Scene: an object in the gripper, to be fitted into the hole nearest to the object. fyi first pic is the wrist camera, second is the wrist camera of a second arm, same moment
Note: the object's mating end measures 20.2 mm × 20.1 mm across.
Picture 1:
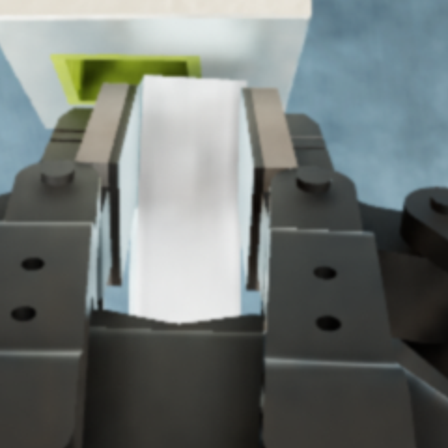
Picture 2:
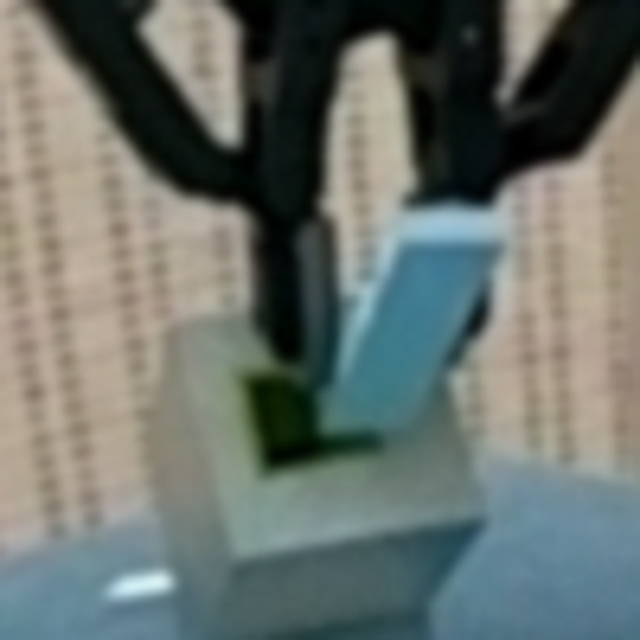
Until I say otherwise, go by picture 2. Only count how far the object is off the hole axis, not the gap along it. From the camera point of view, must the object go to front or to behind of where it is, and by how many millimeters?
To front, 8.0 mm
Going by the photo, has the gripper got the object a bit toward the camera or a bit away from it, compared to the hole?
A bit away from the camera, 8.0 mm.
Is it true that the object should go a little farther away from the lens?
No
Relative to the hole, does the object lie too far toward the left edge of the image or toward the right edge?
It lies too far toward the right edge.
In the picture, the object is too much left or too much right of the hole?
Too much right
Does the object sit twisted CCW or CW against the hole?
It sits twisted 9° CW.
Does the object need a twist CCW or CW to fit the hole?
It needs a 9° twist CCW.
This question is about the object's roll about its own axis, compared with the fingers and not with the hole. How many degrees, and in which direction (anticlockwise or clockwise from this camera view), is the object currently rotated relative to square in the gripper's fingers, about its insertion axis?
9°, clockwise
